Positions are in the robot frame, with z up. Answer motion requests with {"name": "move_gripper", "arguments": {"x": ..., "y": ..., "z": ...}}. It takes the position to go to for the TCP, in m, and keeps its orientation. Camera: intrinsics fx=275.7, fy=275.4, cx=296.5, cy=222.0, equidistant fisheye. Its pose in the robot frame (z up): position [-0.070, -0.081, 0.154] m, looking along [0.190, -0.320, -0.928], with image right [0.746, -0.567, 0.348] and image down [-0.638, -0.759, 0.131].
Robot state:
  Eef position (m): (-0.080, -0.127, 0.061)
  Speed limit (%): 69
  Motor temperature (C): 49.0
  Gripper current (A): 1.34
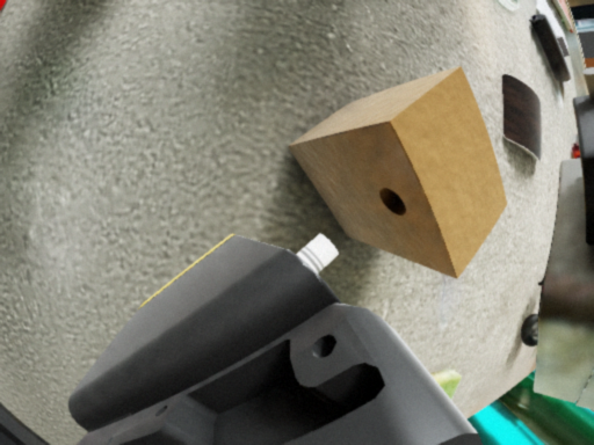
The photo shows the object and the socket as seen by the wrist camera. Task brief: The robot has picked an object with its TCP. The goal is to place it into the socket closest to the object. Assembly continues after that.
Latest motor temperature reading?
49.0 C

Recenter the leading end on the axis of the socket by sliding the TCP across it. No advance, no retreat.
{"name": "move_gripper", "arguments": {"x": -0.080, "y": -0.129, "z": 0.068}}

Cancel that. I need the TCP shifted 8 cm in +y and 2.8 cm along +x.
{"name": "move_gripper", "arguments": {"x": -0.052, "y": -0.047, "z": 0.061}}
